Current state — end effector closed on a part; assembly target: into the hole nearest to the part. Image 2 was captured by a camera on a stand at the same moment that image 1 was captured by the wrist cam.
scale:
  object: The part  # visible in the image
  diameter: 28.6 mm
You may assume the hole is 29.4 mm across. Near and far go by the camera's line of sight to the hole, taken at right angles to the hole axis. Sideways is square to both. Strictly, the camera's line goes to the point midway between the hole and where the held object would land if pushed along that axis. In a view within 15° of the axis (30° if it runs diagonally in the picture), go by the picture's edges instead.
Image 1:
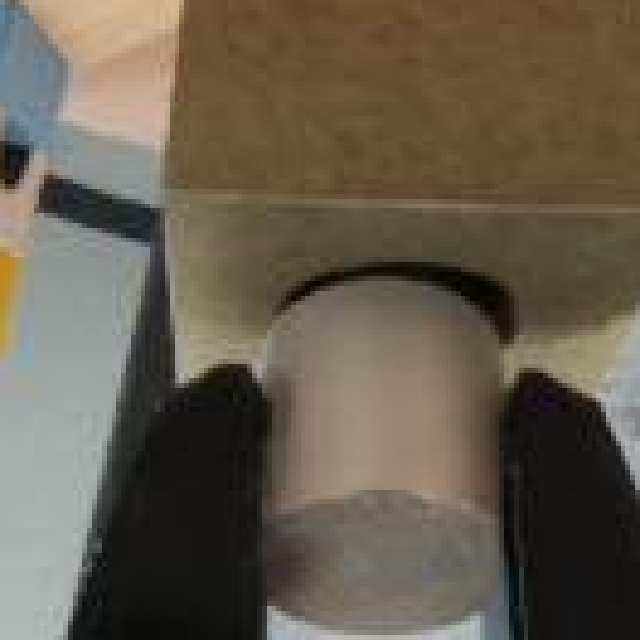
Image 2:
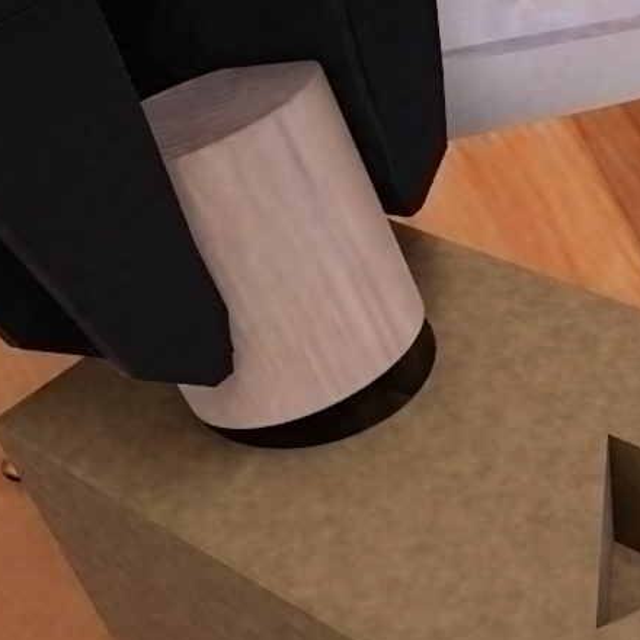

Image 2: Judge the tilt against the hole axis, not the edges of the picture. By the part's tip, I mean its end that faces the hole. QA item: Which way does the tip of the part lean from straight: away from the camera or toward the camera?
The tip leans 12° toward the camera.

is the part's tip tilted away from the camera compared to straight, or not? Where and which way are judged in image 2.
no

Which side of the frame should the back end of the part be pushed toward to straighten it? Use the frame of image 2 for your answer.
Right

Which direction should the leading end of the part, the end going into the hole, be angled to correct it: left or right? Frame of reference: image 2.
left

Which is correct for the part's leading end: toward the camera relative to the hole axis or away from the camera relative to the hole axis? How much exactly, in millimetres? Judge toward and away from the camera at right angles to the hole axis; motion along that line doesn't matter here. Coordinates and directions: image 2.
Toward, 2.9 mm

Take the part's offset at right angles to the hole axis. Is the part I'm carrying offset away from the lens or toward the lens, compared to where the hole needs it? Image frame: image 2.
It's offset toward the lens.
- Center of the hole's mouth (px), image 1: (398, 324)
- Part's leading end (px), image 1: (381, 360)
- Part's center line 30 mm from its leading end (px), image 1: (382, 571)
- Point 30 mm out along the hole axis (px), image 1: (398, 564)
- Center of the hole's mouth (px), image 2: (313, 361)
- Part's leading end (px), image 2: (309, 352)
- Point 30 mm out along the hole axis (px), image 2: (249, 139)
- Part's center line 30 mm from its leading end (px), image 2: (187, 113)
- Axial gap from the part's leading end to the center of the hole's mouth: 3.7 mm
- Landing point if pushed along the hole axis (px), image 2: (316, 376)
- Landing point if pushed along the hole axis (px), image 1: (381, 332)

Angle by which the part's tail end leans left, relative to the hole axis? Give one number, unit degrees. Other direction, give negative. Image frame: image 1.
-1
